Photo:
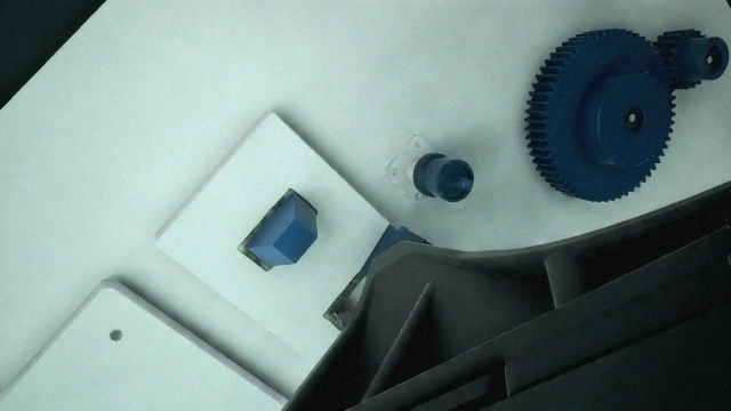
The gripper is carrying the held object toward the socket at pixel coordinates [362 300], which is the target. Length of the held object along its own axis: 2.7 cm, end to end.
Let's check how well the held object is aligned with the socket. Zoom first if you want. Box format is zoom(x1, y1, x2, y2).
zoom(260, 150, 500, 390)
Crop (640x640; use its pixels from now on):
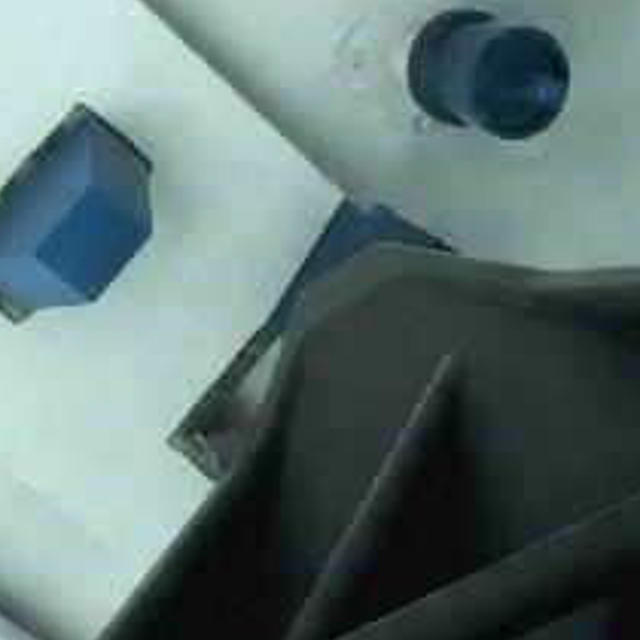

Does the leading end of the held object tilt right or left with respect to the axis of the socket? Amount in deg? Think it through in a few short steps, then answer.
Leading end at (333, 277)
10 mm back along its center line: (365, 302)
If it were straight, that would be at (370, 299)
The difference has a component of 4.5 px left
At about 8.02 px/mm, that's 4.5 / 8.02 = 0.6 mm
Its rear end leans asin(0.6 / 10) = 3° that way, so its leading end points right
Answer: Right, 3 degrees

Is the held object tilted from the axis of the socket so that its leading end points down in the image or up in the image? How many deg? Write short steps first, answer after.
Leading end at (333, 277)
10 mm back along its center line: (365, 302)
If it were straight, that would be at (370, 299)
The difference has a component of 2.6 px down in the image
At about 8.44 px/mm, that's 2.6 / 8.44 = 0.3 mm
Its rear end leans asin(0.3 / 10) = 2° that way, so its leading end points up in the image
Answer: Up, 2 degrees

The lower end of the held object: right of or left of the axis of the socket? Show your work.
Leading end at (333, 277), socket at (272, 400)
Gap along the axis ≈ 3.0 mm
Pushed straight in, it lands at (322, 270)
Its miss has a component of 50.6 px right
Scale that way ≈ 7.67 px/mm
Offset = 50.6 / 7.67 = 6.6 mm
Answer: Right

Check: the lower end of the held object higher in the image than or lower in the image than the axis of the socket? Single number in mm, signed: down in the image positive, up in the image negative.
-15.6
